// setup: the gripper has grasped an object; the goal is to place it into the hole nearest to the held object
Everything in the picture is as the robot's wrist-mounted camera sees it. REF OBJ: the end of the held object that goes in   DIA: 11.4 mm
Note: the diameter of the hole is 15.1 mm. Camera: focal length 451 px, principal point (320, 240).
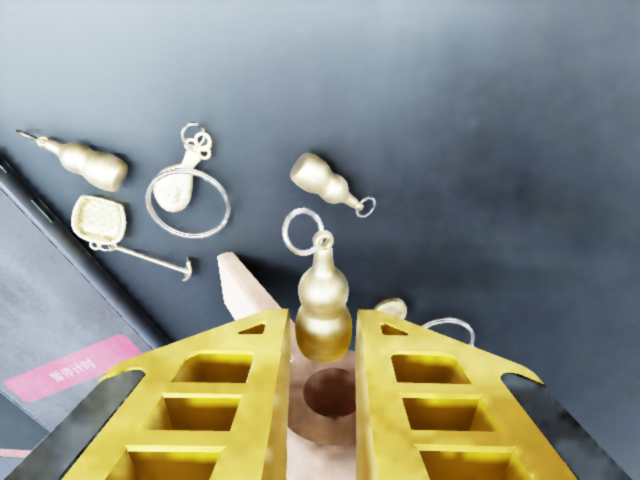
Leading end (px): (323, 347)
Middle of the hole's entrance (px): (333, 391)
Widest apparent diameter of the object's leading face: 51 px
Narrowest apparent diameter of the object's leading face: 36 px
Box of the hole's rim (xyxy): [303, 367, 364, 417]
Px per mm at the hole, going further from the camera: 3.3
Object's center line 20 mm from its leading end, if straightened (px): (323, 267)
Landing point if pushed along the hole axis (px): (323, 417)
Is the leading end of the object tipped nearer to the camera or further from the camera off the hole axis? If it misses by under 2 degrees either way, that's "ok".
ok
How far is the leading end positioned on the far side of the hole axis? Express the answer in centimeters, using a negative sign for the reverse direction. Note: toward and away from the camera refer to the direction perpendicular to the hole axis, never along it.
-0.77
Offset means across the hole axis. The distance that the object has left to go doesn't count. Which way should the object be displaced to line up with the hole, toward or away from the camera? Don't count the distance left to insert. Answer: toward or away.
away
